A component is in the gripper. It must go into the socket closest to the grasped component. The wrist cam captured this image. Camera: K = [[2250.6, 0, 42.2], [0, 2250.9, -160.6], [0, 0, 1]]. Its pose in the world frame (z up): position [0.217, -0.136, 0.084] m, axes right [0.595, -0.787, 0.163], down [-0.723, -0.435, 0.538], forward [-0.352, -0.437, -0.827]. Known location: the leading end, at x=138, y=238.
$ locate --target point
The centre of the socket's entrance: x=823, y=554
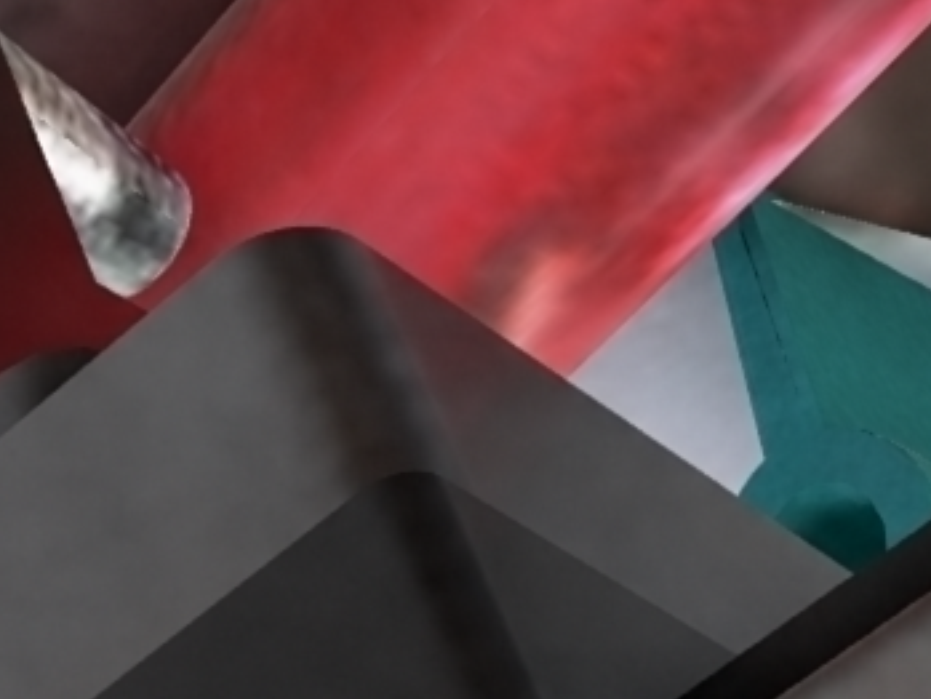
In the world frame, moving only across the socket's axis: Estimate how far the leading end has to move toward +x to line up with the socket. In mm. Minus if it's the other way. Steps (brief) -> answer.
Move toward the bottom of the picture ≈ -0.2 mm, along [-0.85, 0.00, 0.53]
Move further from the camera ≈ -3.6 mm, along [-0.53, 0.00, -0.85]
x: -0.2 × -0.85 + -3.6 × -0.53 = 2.1 mm
Answer: 2.1

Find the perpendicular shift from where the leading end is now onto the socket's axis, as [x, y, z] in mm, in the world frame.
[2.0, 0.0, 2.9]

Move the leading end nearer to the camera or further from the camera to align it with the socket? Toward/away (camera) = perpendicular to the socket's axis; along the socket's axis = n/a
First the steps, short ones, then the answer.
Leading end at x=138, y=238, socket at x=823, y=554
Gap along the axis ≈ 58.4 mm
Pushed straight in, it lands at x=784, y=538
Its miss has a component of 43.1 px further from the camera
Scale that way ≈ 12.08 px/mm
Offset = 43.1 / 12.08 = 3.6 mm
Answer: nearer

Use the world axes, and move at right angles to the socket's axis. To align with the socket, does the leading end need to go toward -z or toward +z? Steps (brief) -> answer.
Move toward the bottom of the picture ≈ -0.2 mm, along [-0.85, 0.00, 0.53]
Move further from the camera ≈ -3.6 mm, along [-0.53, 0.00, -0.85]
z: -0.2 × 0.53 + -3.6 × -0.85 = 3.0 mm
Answer: +z

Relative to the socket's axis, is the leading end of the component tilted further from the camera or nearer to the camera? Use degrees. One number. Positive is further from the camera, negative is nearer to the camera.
3

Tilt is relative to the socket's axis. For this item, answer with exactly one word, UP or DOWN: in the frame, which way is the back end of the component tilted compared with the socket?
UP

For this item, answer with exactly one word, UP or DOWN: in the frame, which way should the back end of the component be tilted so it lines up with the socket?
DOWN

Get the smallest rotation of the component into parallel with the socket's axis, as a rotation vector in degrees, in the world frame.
[3, 0, 10]

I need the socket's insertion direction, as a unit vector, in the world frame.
[0.00, -1.00, 0.00]

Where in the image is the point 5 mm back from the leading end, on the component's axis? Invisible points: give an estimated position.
x=80, y=194

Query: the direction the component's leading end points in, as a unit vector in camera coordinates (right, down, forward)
[0.68, 0.58, 0.45]

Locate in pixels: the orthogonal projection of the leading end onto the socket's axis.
x=170, y=250
